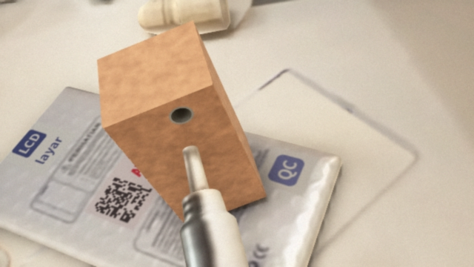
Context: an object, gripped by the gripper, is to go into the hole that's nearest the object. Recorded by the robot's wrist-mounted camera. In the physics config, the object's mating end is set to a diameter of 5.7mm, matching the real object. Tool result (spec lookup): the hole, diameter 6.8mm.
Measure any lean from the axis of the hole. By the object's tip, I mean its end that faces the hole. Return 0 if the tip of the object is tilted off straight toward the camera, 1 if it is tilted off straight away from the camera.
0

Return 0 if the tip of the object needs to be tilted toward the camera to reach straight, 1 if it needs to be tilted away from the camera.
1

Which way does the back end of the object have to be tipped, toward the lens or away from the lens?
Toward the lens

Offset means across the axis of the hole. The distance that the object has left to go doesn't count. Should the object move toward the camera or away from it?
toward

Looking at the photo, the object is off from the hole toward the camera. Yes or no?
No

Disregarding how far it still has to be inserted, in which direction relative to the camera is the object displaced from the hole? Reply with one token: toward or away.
away
